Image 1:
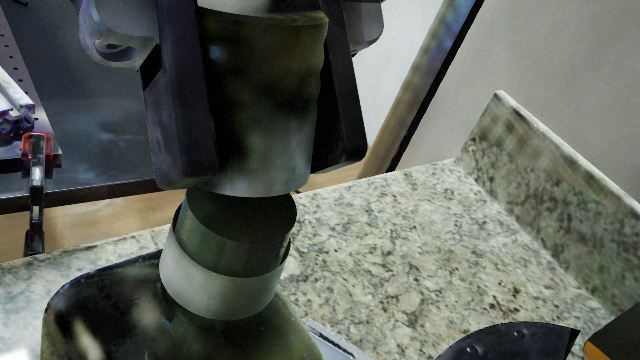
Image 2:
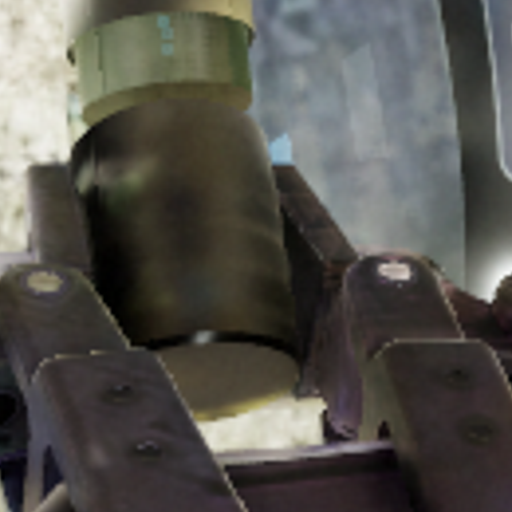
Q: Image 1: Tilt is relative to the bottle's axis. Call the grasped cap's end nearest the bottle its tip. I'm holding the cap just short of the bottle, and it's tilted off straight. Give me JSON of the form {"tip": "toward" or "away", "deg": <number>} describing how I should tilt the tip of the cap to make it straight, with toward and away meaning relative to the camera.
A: {"tip": "away", "deg": 16}
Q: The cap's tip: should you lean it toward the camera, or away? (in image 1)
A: away
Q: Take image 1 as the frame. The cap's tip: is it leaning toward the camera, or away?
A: toward
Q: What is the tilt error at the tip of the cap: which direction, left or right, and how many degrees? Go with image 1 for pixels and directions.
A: Right, 13°
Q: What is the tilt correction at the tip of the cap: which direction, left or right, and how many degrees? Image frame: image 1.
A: Left, 13°
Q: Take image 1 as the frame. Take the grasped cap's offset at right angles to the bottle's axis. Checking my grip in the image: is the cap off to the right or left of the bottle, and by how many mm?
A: Left, 2.0 mm
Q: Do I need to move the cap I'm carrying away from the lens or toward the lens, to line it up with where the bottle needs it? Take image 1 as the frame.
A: I need to move it toward the lens.
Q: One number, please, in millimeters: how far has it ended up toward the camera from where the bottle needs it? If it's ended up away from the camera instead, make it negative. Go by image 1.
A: -1.3 mm
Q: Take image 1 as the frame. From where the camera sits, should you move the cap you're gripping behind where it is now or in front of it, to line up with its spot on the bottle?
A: In front
